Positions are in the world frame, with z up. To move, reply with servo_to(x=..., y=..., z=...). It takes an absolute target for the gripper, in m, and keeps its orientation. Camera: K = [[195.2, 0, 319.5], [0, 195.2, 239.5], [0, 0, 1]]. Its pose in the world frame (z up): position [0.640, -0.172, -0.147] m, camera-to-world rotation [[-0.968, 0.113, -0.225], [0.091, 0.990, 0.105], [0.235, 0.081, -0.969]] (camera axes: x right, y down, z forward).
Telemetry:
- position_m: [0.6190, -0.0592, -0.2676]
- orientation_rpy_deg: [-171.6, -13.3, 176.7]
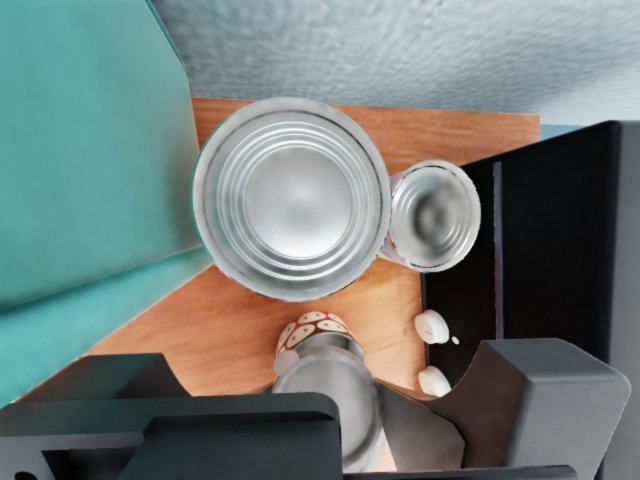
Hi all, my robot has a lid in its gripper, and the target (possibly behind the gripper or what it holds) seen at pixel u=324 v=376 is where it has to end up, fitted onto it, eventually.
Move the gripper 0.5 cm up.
servo_to(x=0.6190, y=-0.0592, z=-0.2626)
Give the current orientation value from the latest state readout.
[-171.6, -13.3, 176.7]
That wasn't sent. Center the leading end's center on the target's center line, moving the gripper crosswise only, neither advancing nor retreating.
servo_to(x=0.6156, y=-0.0659, z=-0.2676)
